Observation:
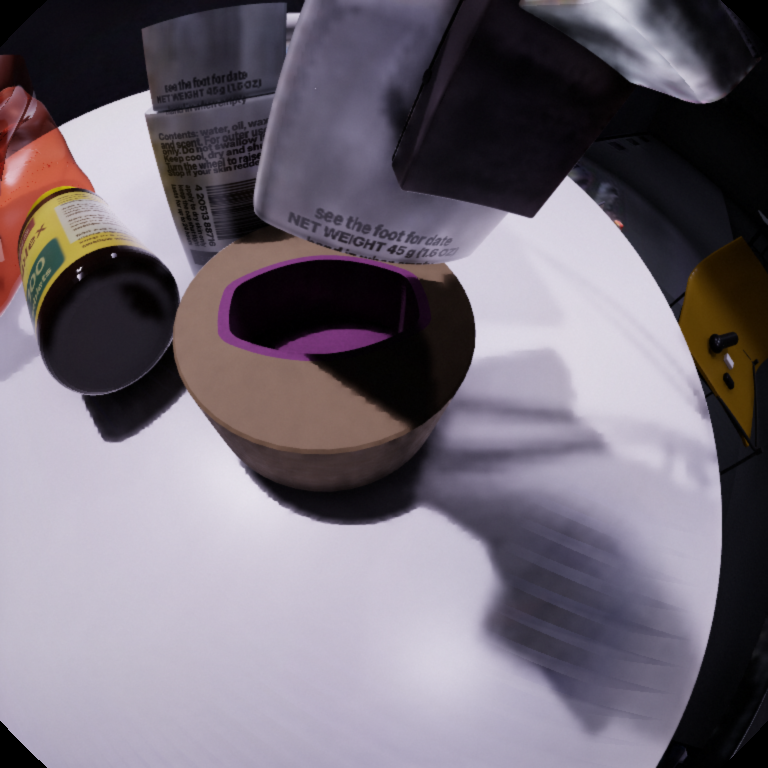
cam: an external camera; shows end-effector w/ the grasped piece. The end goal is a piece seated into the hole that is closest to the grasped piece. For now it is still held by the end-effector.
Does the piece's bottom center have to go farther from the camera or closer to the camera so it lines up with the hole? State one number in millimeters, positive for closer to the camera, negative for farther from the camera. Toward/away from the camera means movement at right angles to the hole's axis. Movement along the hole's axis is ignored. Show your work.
Bottom at (372, 206), hole at (323, 300)
Gap along the axis ≈ 26.2 mm
Pushed straight in, it lands at (361, 295)
Its miss has a component of 6.7 px farther from the camera
Scale that way ≈ 2.87 px/mm
Offset = 6.7 / 2.87 = 2.3 mm
So: 2.3
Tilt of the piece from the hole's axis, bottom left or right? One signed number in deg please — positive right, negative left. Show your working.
Bottom at (372, 206)
10 mm back along its center line: (391, 168)
If it were straight, that would be at (377, 162)
The difference has a component of 13.5 px right
At about 5.49 px/mm, that's 13.5 / 5.49 = 2.5 mm
Its upper end leans asin(2.5 / 10) = 14° that way, so its bottom points left
So: -14
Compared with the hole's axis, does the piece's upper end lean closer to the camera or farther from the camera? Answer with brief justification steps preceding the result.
Bottom at (372, 206)
10 mm back along its center line: (391, 168)
If it were straight, that would be at (377, 162)
The difference has a component of 2.6 px closer to the camera
At about 2.16 px/mm, that's 2.6 / 2.16 = 1.2 mm
Its upper end leans asin(1.2 / 10) = 7° that way, so its bottom points farther from the camera
So: Closer
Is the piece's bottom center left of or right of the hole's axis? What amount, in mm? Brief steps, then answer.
Bottom at (372, 206), hole at (323, 300)
Gap along the axis ≈ 26.2 mm
Pushed straight in, it lands at (361, 295)
Its miss has a component of 37.9 px right
Scale that way ≈ 4.01 px/mm
Offset = 37.9 / 4.01 = 9.5 mm
So: 9.5 mm right
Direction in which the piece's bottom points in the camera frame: [-0.37, 0.37, 0.85]
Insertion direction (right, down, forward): [-0.12, 0.50, 0.86]
